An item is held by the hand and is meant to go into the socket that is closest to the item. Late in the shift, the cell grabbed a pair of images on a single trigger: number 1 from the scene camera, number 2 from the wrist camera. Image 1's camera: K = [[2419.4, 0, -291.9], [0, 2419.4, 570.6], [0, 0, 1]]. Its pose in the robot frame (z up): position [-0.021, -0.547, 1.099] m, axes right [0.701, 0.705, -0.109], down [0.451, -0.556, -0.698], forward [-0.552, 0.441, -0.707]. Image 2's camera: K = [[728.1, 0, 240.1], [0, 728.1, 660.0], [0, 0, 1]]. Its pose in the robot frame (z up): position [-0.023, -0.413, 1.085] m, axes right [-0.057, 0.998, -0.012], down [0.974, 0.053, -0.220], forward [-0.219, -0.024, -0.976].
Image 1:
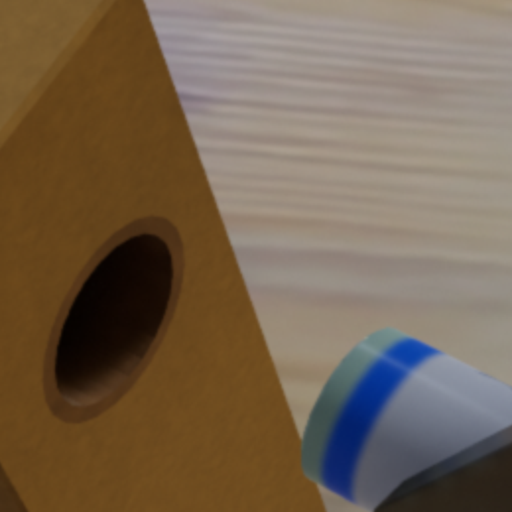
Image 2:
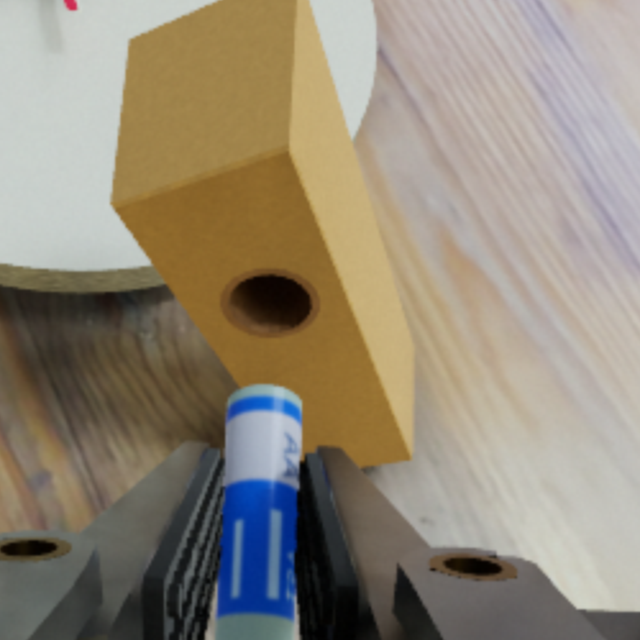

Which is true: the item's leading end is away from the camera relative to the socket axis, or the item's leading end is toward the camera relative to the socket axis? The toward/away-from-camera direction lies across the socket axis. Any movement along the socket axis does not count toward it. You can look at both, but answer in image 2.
Toward
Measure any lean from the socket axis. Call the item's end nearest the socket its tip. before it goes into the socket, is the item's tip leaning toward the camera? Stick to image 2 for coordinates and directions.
yes
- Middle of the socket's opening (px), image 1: (114, 321)
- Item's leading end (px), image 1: (347, 401)
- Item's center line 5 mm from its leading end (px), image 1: (399, 429)
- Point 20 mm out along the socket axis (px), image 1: (304, 415)
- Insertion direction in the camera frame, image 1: [-0.70, -0.45, 0.55]
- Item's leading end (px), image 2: (264, 403)
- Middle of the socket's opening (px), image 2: (269, 305)
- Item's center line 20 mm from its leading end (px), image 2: (260, 504)
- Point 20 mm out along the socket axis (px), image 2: (264, 395)
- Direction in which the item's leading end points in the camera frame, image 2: [0.05, -0.98, 0.17]
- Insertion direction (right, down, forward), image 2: [0.06, -0.97, 0.22]
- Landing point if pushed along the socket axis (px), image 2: (270, 292)
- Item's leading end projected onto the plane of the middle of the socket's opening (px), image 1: (116, 289)
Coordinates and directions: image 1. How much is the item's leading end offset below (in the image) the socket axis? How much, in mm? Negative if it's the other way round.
-2.5
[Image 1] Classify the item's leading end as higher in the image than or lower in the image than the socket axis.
Higher
